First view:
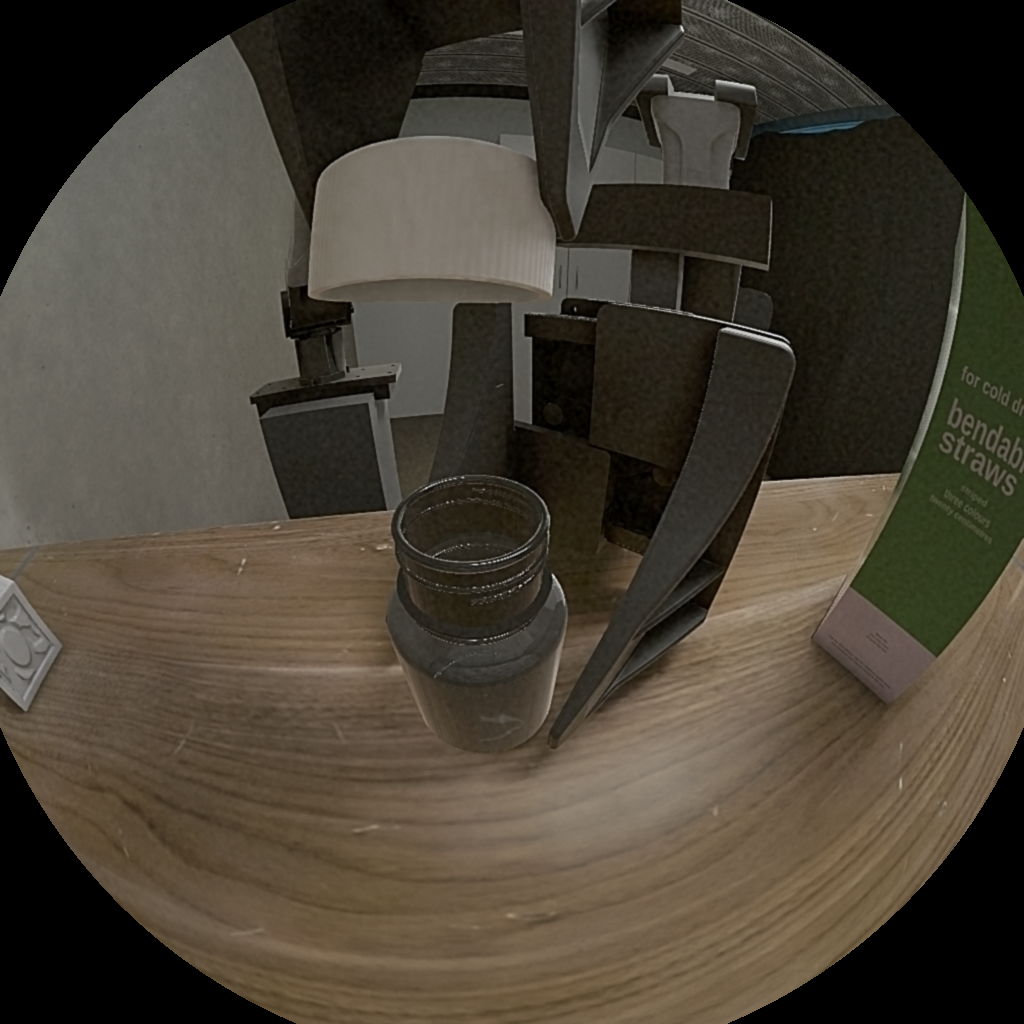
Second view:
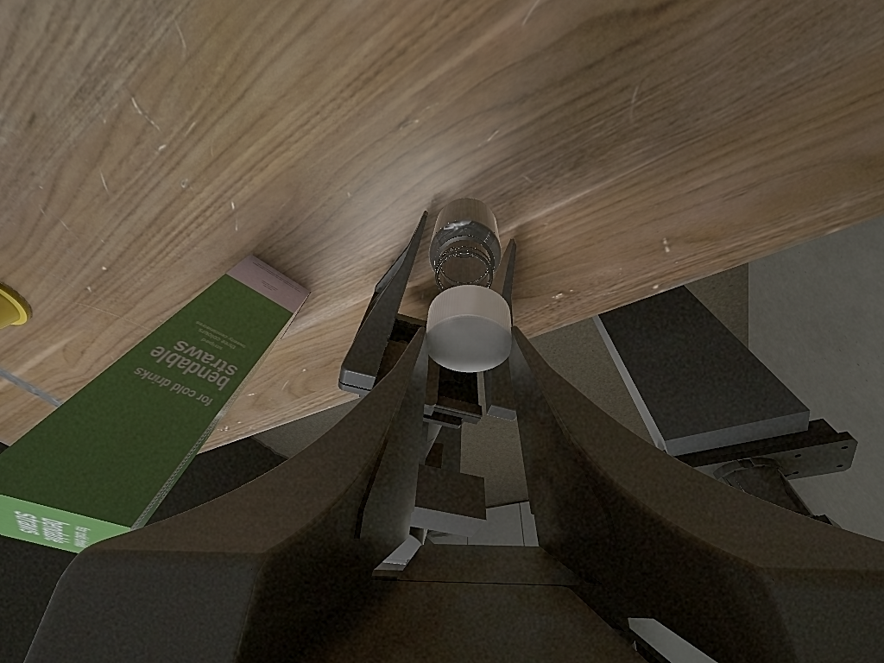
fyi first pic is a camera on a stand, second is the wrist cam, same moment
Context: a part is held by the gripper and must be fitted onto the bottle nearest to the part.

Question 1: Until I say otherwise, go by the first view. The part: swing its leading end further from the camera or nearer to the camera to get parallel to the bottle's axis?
Further

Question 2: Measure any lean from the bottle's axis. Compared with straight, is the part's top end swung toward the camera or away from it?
The top end is swung away from the camera.

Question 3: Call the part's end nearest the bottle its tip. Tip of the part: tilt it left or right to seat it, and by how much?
Right by 4°

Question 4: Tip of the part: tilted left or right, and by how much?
Left by 4°

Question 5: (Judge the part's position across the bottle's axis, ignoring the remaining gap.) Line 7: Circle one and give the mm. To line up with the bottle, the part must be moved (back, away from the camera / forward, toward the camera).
Back, away from the camera, 2.3 mm

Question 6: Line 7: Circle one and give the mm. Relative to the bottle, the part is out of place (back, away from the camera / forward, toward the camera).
Forward, toward the camera, 2.3 mm
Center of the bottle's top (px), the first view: [469, 512]
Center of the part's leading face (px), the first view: [429, 293]
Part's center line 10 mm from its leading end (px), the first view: [433, 233]
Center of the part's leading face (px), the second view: [468, 316]
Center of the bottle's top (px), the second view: [463, 278]
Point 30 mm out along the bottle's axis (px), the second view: [462, 307]
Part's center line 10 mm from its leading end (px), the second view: [468, 332]
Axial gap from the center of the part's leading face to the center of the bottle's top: 43.3 mm
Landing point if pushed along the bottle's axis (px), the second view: [469, 271]
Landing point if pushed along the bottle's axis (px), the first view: [446, 521]

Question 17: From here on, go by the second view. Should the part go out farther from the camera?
Yes

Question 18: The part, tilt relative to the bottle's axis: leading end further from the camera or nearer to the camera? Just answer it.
Nearer
